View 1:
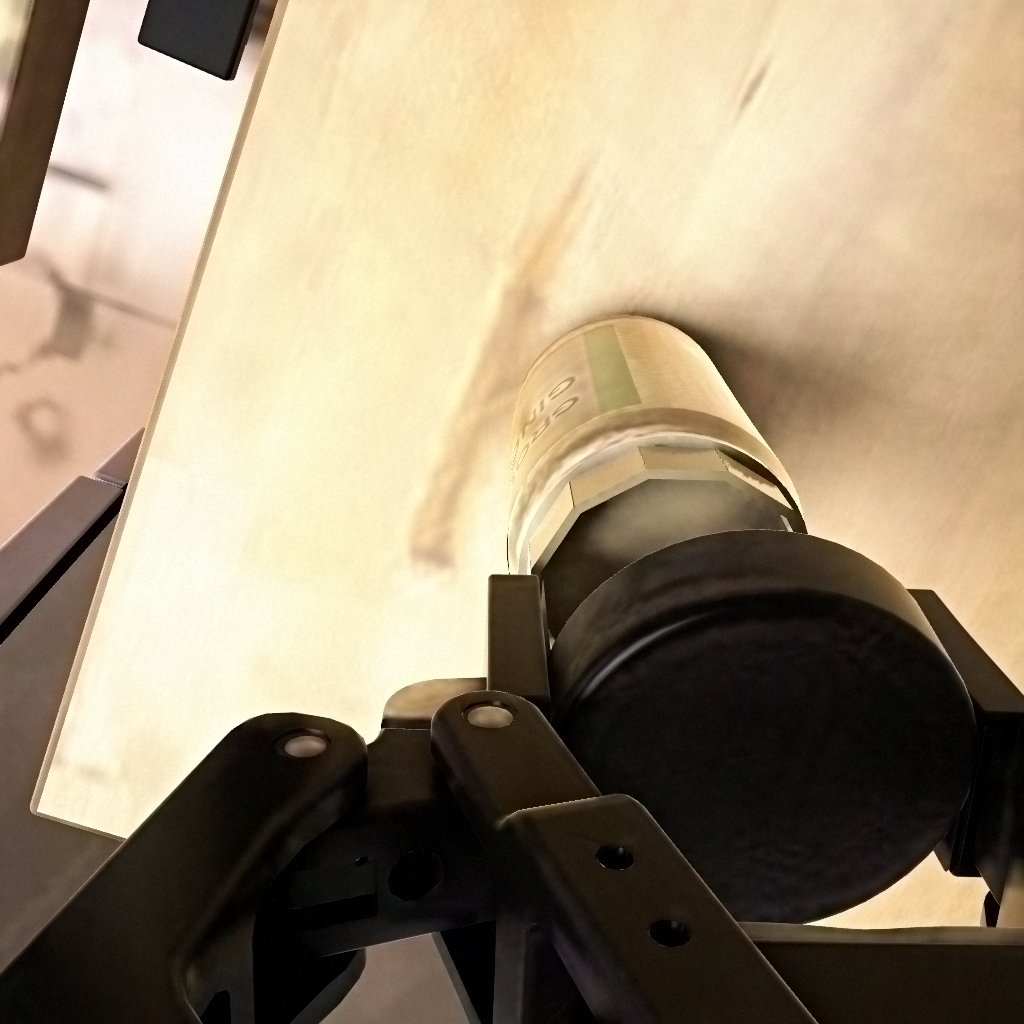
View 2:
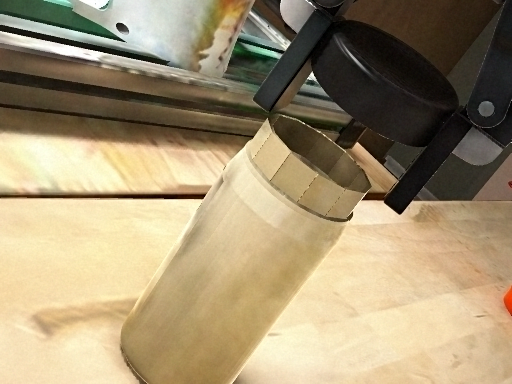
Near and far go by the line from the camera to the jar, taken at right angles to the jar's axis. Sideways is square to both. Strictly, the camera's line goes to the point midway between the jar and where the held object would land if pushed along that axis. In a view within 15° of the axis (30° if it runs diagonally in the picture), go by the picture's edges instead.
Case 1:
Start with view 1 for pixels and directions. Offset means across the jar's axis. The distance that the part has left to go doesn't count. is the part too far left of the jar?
no
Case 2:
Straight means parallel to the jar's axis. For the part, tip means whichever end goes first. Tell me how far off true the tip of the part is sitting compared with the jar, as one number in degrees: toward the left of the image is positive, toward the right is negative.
-3°
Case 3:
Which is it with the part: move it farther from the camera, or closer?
Move it closer to the camera, 1.9 mm.
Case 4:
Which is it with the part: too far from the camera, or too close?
Too far from the camera, 1.9 mm.
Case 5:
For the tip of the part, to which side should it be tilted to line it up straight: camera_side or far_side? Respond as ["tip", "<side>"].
["tip", "far_side"]
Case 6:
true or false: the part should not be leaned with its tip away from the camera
false
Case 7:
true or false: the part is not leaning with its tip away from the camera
true
